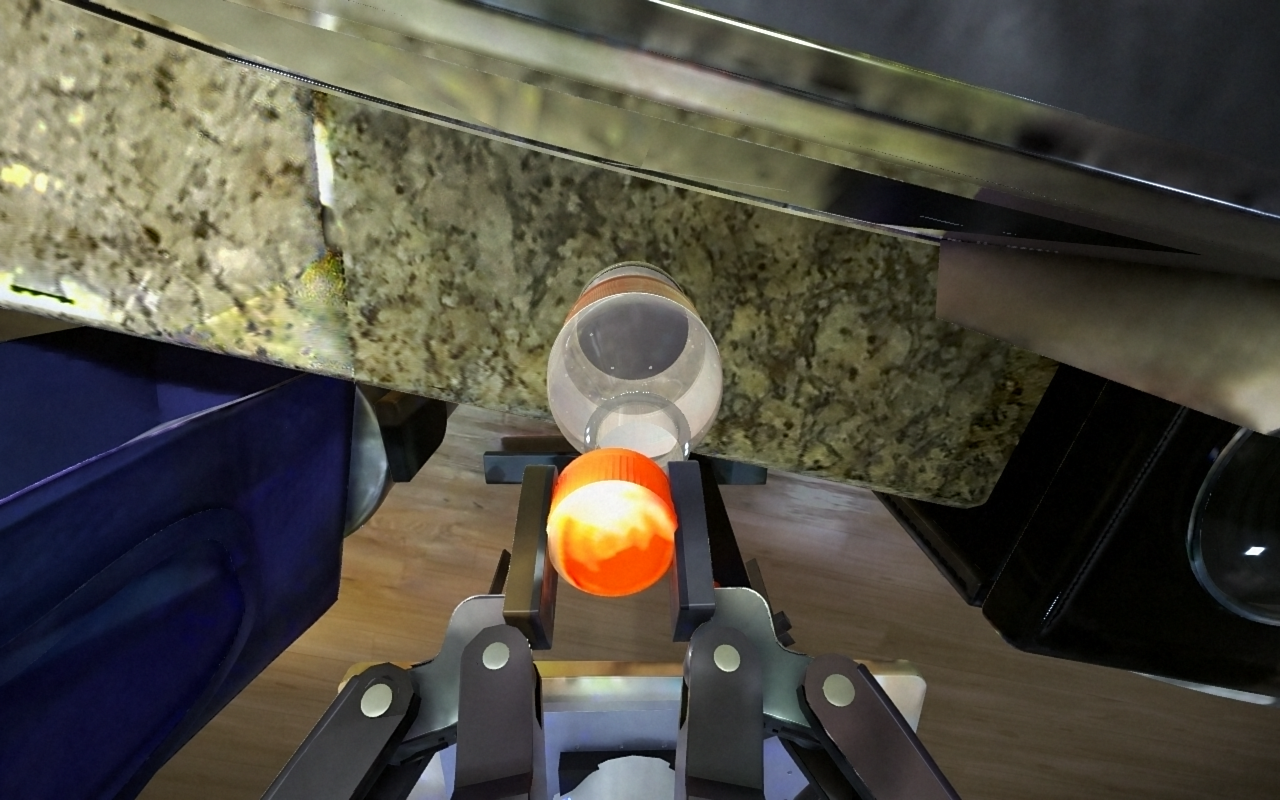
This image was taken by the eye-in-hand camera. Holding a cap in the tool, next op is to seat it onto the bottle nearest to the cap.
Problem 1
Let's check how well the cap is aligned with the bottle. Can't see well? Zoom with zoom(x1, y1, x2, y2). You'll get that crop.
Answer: zoom(460, 300, 770, 610)
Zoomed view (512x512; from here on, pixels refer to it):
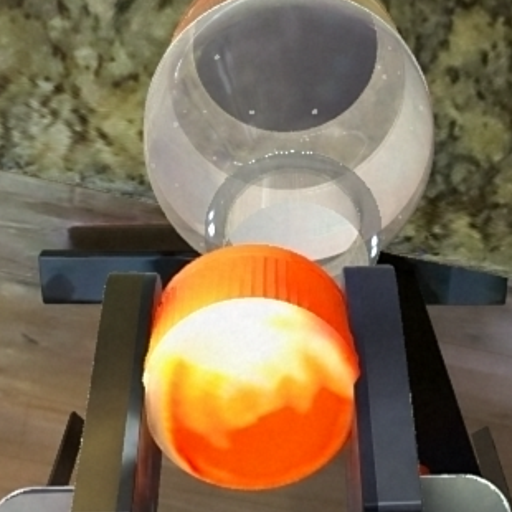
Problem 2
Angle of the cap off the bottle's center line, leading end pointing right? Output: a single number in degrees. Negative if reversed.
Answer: -1
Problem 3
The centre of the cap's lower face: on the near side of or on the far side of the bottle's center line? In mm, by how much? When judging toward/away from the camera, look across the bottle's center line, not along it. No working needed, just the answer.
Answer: near side, 0.2 mm
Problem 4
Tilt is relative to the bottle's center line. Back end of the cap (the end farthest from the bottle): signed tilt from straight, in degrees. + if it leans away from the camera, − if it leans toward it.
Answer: -2°
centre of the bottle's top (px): (293, 236)
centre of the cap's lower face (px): (252, 336)
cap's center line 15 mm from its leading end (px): (252, 394)
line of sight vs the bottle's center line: 25°
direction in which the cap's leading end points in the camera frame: [-0.05, -0.31, 0.95]
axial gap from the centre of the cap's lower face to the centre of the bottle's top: 34.6 mm
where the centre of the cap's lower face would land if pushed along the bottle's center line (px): (257, 235)
